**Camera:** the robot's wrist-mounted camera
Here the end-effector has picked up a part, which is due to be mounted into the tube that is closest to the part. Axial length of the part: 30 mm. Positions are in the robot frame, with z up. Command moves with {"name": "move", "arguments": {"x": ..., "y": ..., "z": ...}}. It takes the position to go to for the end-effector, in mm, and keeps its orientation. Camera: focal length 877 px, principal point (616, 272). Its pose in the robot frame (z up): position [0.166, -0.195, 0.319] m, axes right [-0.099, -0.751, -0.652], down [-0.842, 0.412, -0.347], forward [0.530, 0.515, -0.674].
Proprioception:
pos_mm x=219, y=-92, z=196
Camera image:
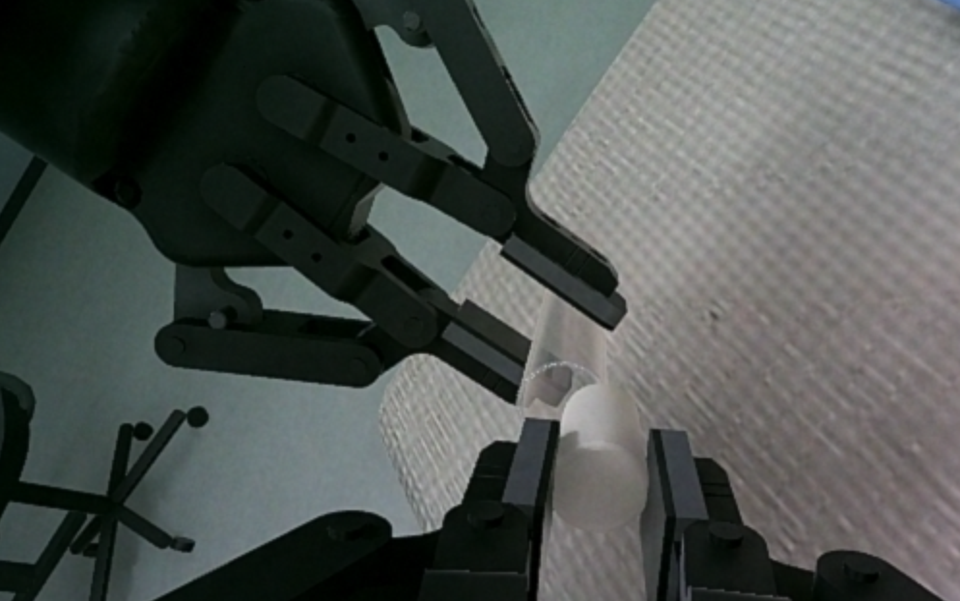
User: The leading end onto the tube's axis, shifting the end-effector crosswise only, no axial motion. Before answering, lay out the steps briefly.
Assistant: Now at x=219, y=-92, z=196
Move by x=2, y=5, z=6
x: 219 + 2 = 221
y: -92 + 5 = -87
z: 196 + 6 = 202
Final answer: {"name": "move", "arguments": {"x": 221, "y": -87, "z": 202}}
